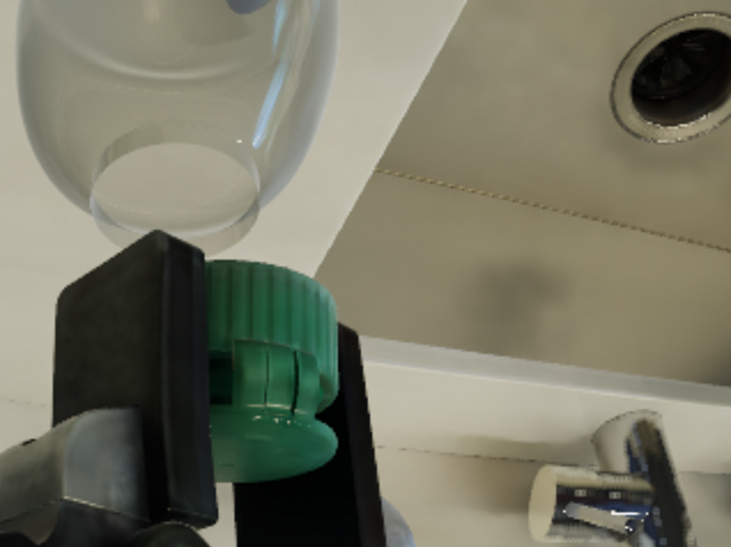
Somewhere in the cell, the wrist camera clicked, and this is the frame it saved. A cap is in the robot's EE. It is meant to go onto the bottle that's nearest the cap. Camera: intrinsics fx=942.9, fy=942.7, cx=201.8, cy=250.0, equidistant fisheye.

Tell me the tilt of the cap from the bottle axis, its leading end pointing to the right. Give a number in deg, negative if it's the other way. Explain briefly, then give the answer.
Leading end at (228, 311)
20 mm back along its center line: (226, 449)
If it were straight, that would be at (235, 436)
The difference has a component of 7.9 px to the left
At about 7.84 px/mm, that's 7.9 / 7.84 = 1.0 mm
Its back end leans asin(1.0 / 20) = 3° that way, so its leading end points to the right
=> +3
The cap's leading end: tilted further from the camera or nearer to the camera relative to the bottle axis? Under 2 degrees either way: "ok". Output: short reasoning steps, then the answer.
Leading end at (228, 311)
20 mm back along its center line: (226, 449)
If it were straight, that would be at (235, 436)
The difference has a component of 15.2 px further from the camera
At about 3.85 px/mm, that's 15.2 / 3.85 = 3.9 mm
Its back end leans asin(3.9 / 20) = 11° that way, so its leading end points nearer to the camera
=> Nearer
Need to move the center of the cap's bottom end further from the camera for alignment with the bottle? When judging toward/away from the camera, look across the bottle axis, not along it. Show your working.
Leading end at (228, 311), bottle at (175, 184)
Gap along the axis ≈ 14.1 mm
Pushed straight on, it lands at (224, 235)
Its miss has a component of 53.1 px further from the camera
Scale that way ≈ 4.82 px/mm
Offset = 53.1 / 4.82 = 11.0 mm
=> No
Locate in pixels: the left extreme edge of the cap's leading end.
(121, 309)
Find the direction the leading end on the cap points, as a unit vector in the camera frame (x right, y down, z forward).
[0.02, -0.87, 0.50]
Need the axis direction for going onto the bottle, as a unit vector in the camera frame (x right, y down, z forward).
[-0.02, -0.75, 0.66]
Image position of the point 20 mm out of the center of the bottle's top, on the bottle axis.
(175, 296)
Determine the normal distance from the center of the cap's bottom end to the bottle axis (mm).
13.0 mm
